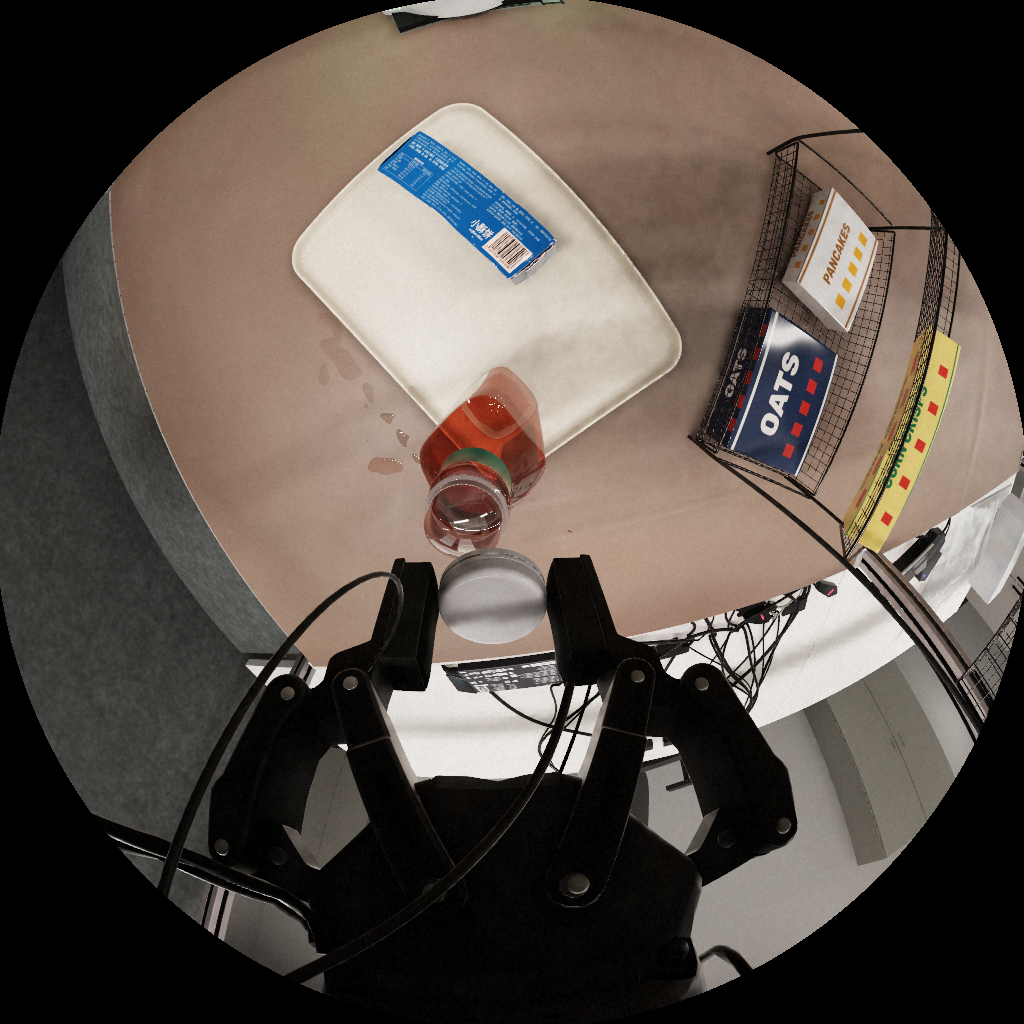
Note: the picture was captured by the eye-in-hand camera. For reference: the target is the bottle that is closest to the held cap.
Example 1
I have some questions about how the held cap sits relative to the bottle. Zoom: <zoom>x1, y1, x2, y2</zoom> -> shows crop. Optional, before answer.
<zoom>390, 430, 650, 690</zoom>
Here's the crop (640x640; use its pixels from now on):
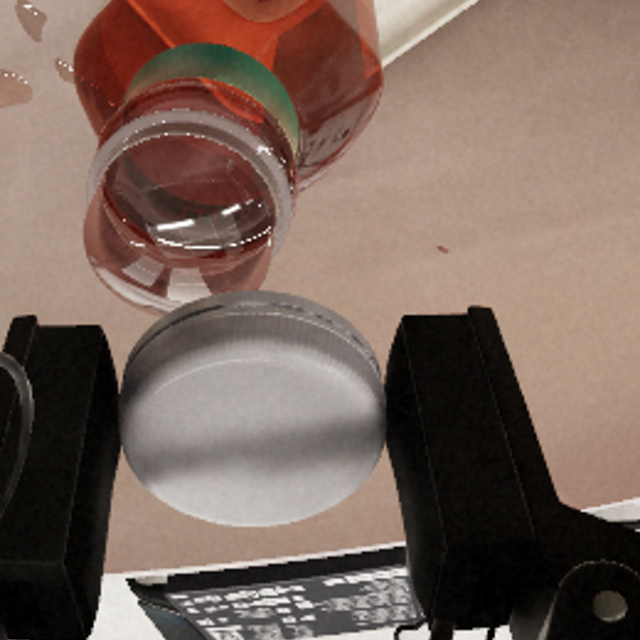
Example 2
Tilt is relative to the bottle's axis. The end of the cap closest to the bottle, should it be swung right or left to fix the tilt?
It should be swung right.
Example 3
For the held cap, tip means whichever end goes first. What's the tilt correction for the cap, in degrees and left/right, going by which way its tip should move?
5.1° right
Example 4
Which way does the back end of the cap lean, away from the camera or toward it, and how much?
Toward the camera, 1.9 degrees.
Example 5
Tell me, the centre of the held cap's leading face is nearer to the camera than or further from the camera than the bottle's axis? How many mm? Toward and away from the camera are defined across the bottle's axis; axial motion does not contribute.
0.9 mm further
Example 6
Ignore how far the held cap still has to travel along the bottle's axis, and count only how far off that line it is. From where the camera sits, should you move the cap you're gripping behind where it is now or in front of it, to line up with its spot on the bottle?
In front
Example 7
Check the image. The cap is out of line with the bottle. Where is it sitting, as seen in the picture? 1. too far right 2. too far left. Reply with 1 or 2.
1
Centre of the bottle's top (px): (175, 247)
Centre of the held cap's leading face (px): (252, 394)
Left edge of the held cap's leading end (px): (122, 376)
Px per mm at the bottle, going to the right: 5.4
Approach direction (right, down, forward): [0.04, -0.51, 0.86]
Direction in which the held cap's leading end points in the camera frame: [-0.06, -0.50, 0.86]
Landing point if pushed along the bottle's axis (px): (266, 269)
